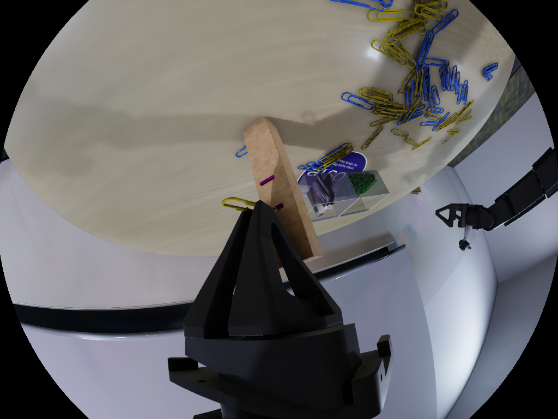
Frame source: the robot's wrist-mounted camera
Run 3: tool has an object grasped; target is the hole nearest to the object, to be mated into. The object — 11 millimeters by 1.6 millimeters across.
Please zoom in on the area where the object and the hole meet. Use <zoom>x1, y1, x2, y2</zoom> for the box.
<zoom>210, 140, 310, 240</zoom>
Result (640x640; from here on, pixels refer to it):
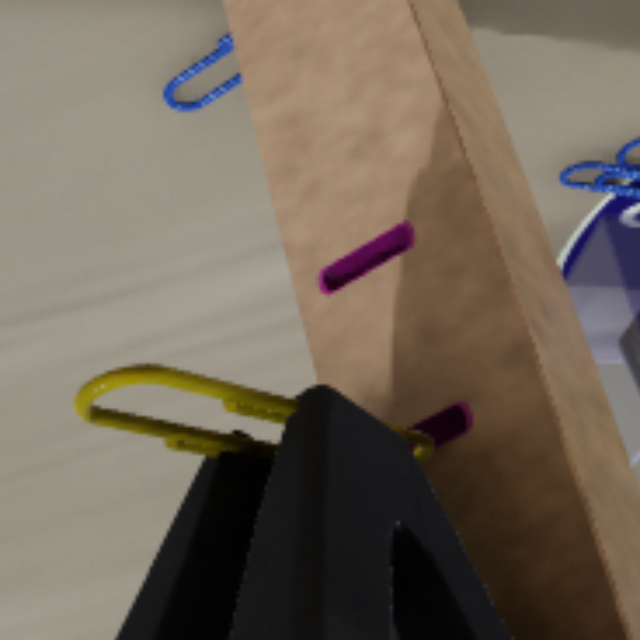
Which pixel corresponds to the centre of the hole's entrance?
(418, 439)
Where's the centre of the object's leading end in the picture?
(412, 462)
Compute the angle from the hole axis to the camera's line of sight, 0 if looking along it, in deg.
34
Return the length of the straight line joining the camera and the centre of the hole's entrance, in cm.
13.9 cm
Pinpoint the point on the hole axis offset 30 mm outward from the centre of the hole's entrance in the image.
(251, 370)
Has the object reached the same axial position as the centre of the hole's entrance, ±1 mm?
yes
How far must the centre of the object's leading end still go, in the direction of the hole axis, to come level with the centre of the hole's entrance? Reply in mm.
0.1 mm
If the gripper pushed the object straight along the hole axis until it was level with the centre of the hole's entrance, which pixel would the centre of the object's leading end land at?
(412, 463)
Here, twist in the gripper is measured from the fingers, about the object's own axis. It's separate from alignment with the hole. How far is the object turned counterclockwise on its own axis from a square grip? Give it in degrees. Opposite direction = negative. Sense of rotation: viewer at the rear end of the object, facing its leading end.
0
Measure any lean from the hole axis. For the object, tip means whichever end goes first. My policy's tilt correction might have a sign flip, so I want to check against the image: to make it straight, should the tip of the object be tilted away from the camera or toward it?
The tip should be tilted toward the camera.
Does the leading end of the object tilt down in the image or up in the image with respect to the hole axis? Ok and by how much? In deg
5 degrees up
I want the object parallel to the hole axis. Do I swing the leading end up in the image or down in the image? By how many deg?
5 degrees down
